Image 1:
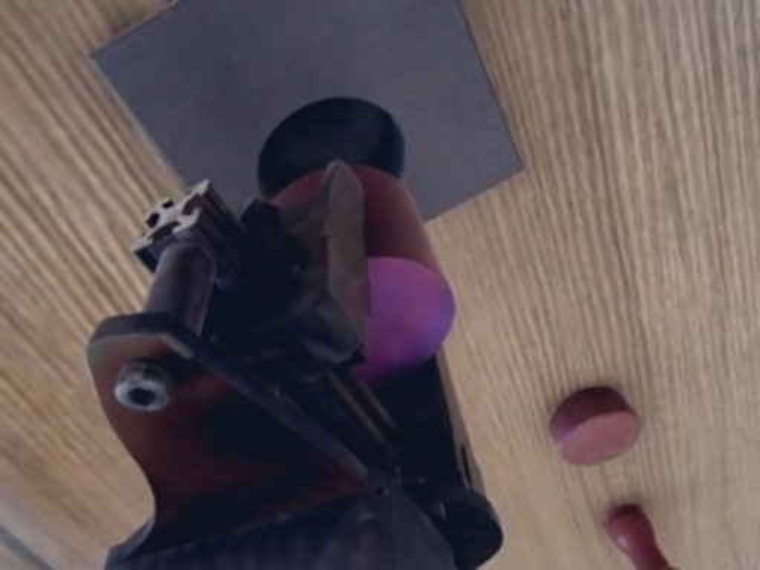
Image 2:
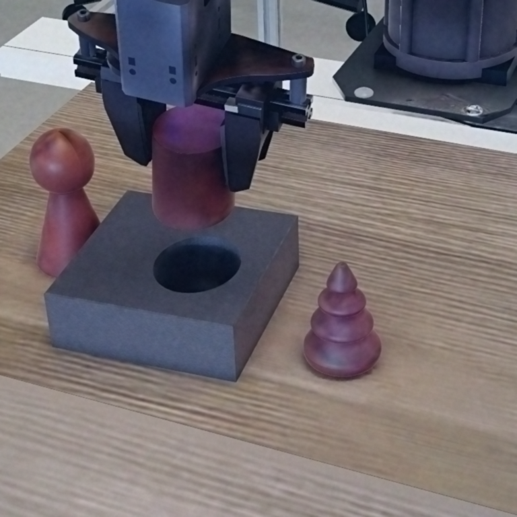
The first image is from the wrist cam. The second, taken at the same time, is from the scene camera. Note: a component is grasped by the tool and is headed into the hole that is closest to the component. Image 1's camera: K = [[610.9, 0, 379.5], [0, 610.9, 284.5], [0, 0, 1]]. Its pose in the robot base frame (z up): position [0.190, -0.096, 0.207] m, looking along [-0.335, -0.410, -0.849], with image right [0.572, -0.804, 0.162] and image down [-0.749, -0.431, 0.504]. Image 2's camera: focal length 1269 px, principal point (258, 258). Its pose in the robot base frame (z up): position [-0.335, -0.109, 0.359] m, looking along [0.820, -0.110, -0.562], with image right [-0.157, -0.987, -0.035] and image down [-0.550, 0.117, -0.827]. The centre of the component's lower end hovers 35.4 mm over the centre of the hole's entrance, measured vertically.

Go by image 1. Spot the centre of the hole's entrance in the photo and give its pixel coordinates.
(332, 166)
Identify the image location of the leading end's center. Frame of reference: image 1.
(335, 230)
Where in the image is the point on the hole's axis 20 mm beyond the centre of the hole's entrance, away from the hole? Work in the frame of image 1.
(339, 191)
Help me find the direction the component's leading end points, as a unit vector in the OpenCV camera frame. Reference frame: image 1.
[-0.18, -0.58, 0.79]
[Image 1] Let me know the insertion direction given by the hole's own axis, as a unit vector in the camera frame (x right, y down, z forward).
[-0.16, -0.50, 0.85]
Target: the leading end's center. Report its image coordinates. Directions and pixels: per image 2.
(193, 203)
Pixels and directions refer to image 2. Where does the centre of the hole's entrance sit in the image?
(197, 263)
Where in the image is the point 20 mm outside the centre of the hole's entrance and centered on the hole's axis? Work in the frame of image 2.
(194, 227)
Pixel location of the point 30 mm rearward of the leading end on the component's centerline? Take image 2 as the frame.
(195, 146)
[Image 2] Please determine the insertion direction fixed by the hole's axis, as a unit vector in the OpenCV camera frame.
[0.03, 0.83, 0.56]
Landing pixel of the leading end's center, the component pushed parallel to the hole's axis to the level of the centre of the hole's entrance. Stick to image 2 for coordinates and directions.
(198, 269)
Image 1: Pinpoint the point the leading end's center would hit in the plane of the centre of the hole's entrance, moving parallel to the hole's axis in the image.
(324, 180)
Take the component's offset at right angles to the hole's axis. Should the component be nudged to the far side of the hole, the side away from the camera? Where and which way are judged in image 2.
Yes
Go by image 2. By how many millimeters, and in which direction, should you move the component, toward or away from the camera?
5.0 mm away from the camera
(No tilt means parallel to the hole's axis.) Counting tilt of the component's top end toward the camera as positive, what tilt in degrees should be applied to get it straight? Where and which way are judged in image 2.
-3°
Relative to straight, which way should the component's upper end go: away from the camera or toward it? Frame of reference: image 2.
Its upper end should go away from the camera.
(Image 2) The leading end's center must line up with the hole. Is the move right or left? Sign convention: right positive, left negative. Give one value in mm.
-0.5
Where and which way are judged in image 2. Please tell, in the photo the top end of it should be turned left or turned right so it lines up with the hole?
left
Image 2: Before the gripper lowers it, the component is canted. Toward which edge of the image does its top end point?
Right
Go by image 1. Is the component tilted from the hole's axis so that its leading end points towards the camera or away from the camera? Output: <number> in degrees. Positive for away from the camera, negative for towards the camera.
-6
